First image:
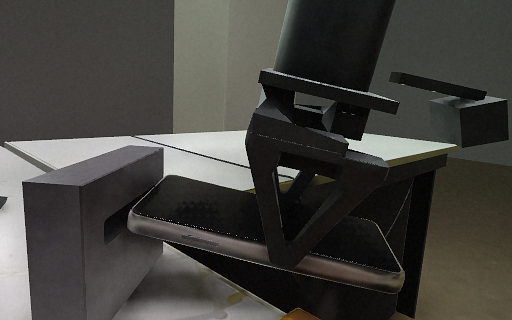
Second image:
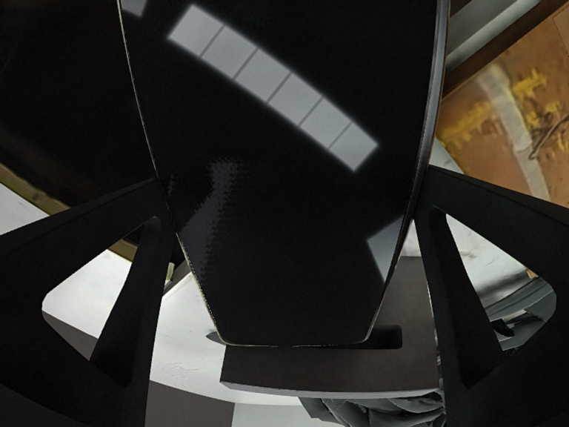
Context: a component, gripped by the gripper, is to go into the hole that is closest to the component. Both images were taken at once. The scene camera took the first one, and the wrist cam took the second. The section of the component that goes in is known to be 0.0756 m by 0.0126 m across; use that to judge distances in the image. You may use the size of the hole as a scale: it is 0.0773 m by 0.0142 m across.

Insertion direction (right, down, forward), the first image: [-1.00, -0.07, 0.07]
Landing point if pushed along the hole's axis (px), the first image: (146, 197)

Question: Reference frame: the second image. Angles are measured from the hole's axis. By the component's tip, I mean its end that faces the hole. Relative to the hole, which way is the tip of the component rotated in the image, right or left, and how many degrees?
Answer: Right, 2.3 degrees

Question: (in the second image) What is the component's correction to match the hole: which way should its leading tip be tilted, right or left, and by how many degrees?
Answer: Left, 2.3 degrees

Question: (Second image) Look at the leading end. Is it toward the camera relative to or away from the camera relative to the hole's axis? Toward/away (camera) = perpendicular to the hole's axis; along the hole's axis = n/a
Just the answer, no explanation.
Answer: Toward

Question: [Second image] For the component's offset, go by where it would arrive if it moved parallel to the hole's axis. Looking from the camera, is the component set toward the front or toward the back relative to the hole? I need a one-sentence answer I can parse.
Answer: It is set toward the front.
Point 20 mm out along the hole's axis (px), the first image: (166, 212)

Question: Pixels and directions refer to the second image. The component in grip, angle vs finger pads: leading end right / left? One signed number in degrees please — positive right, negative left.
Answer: +0.1

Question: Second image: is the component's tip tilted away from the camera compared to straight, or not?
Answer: no

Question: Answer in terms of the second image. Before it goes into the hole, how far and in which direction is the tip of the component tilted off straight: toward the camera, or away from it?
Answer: 9.4° toward the camera
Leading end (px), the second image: (295, 337)
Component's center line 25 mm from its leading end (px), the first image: (184, 206)
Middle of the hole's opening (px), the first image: (134, 210)

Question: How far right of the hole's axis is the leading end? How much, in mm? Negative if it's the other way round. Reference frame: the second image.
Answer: -18.9

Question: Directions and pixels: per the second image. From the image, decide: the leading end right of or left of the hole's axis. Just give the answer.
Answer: Left

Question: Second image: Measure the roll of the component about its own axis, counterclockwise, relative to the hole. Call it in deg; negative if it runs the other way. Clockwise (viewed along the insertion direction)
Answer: +5.0

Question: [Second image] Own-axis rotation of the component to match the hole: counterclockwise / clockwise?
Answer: Clockwise
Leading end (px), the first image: (147, 197)
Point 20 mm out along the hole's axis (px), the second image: (336, 323)
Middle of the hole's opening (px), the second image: (332, 336)
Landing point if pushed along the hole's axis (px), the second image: (295, 338)
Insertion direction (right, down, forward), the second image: [0.04, 0.66, 0.75]

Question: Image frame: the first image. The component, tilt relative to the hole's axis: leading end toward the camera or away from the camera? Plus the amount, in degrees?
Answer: 4.4° toward
